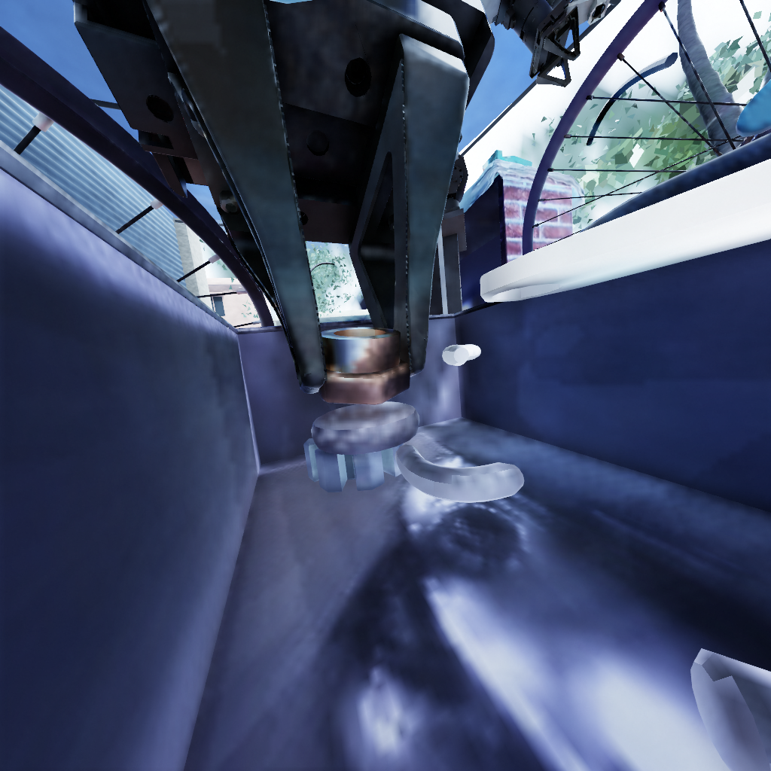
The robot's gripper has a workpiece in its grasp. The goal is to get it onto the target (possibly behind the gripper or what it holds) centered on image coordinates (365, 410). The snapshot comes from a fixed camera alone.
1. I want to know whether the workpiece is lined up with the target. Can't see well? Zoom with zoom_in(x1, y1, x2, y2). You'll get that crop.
zoom_in(280, 250, 470, 440)
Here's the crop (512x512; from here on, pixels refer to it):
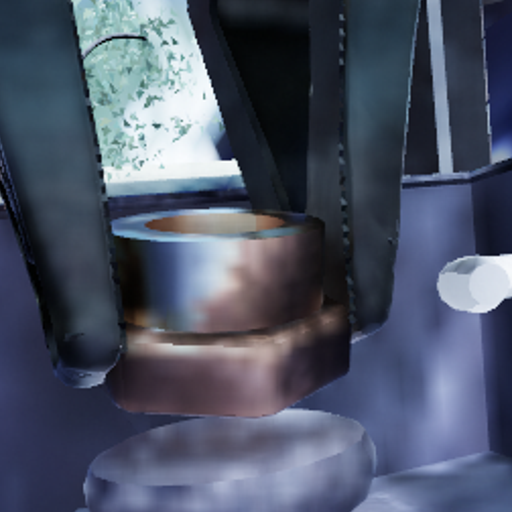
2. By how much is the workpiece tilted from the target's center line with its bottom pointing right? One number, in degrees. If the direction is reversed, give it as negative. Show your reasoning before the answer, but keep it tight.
Bottom at (221,371)
10 mm back along its center line: (217,281)
If it were straight, that would be at (210,279)
The difference has a component of 6.8 px right
At about 9.53 px/mm, that's 6.8 / 9.53 = 0.7 mm
Its back end leans asin(0.7 / 10) = 4° that way, so its bottom points left
Final answer: -4
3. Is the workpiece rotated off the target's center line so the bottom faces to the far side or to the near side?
far side
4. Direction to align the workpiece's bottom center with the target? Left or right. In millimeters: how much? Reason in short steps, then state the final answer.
Bottom at (221,371), target at (229,433)
Gap along the axis ≈ 7.1 mm
Pushed straight on, it lands at (229,434)
Its miss has a component of 0.3 px left
Scale that way ≈ 9.06 px/mm
Offset = 0.3 / 9.06 = 0.0 mm
Final answer: 0.0 mm
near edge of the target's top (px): (233,470)
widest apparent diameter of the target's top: 275 px
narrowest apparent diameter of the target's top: 61 px
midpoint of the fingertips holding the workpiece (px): (229,355)
